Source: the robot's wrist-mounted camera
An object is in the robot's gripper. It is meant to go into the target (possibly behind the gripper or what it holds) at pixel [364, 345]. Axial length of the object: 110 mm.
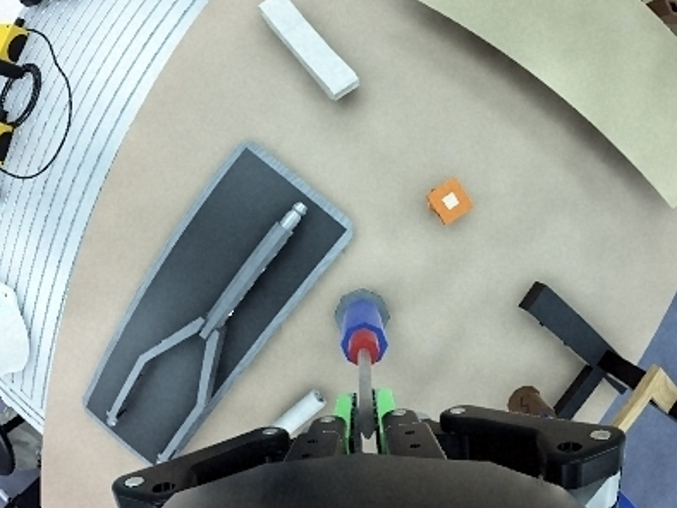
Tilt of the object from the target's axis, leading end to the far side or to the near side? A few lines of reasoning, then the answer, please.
Leading end at (363, 341)
50 mm back along its center line: (364, 373)
If it were straight, that would be at (365, 370)
The difference has a component of 3.2 px to the far side
At about 1.7 px/mm, that's 3.2 / 1.7 = 1.9 mm
Its back end leans asin(1.9 / 50) = 2° that way, so its leading end points to the near side
Final answer: Near side
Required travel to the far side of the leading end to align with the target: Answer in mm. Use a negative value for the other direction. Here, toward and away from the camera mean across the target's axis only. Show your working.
Leading end at (363, 341), target at (364, 345)
Gap along the axis ≈ 5.0 mm
Pushed straight in, it lands at (363, 339)
Its miss has a component of 5.8 px to the near side
Scale that way ≈ 1.4 px/mm
Offset = 5.8 / 1.4 = 4.1 mm
Final answer: +4.1
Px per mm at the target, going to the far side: 1.4
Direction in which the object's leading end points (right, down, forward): [-0.01, -0.26, 0.97]
